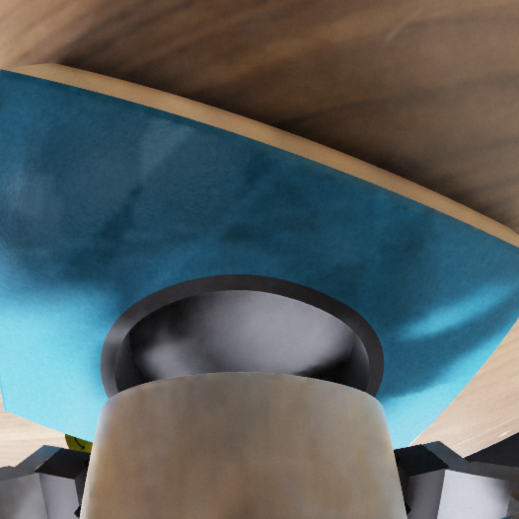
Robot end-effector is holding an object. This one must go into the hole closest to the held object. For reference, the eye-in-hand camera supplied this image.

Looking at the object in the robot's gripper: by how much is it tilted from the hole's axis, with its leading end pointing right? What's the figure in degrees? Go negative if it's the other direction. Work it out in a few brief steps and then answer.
Leading end at [241, 442]
10 mm back along its center line: [242, 481]
If it were straight, that would be at [241, 478]
The difference has a component of 0.7 px right
At about 4.54 px/mm, that's 0.7 / 4.54 = 0.2 mm
Its back end leans asin(0.2 / 10) = 1° that way, so its leading end points left
=> -1
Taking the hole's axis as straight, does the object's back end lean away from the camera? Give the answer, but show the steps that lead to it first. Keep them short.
If it were straight, the object would be seen about 57° from end-on
It's seen about 69° from end-on
Its back end leans 69 - 57 = 12° away from the camera, so its leading end points toward the camera
=> yes
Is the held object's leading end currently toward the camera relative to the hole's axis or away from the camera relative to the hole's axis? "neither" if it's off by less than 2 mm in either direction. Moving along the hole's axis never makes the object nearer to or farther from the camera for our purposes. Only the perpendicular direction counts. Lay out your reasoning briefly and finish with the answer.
Leading end at [241, 442], hole at [241, 394]
Gap along the axis ≈ 16.3 mm
Pushed straight in, it lands at [241, 392]
Its miss has a component of 2.7 px toward the camera
Scale that way ≈ 2.35 px/mm
Offset = 2.7 / 2.35 = 1.1 mm
=> neither
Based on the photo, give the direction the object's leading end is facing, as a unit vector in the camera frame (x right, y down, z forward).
[-0.03, -0.61, 0.79]
